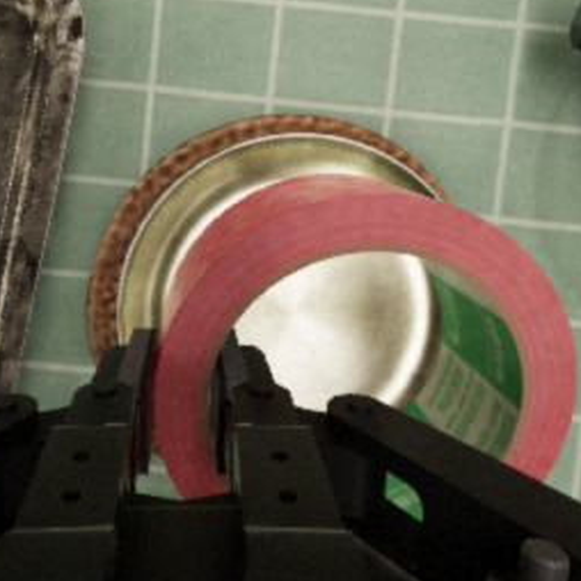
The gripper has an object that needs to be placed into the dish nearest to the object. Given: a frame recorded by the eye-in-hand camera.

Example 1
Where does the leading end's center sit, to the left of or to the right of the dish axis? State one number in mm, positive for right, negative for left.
0.3

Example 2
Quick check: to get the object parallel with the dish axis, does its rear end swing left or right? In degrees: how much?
0°

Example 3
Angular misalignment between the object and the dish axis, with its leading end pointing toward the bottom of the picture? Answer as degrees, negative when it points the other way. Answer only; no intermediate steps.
-10

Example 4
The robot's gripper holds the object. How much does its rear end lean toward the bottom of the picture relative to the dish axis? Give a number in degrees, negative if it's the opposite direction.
10

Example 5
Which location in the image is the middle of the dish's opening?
[299, 318]

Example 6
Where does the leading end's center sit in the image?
[321, 335]

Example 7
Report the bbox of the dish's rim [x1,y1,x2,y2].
[123, 139, 476, 489]

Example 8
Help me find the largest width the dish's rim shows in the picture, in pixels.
354 px

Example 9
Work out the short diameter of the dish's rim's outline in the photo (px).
347 px

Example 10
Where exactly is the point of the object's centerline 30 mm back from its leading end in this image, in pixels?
[349, 380]

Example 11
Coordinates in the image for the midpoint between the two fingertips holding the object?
[183, 371]

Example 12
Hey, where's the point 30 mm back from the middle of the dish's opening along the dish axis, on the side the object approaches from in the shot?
[317, 336]

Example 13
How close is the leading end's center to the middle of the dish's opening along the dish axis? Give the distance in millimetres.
Unclear from this far: probably 20 to 42 mm. A closer look would settle it.

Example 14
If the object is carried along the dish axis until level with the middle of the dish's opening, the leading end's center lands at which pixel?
[300, 314]
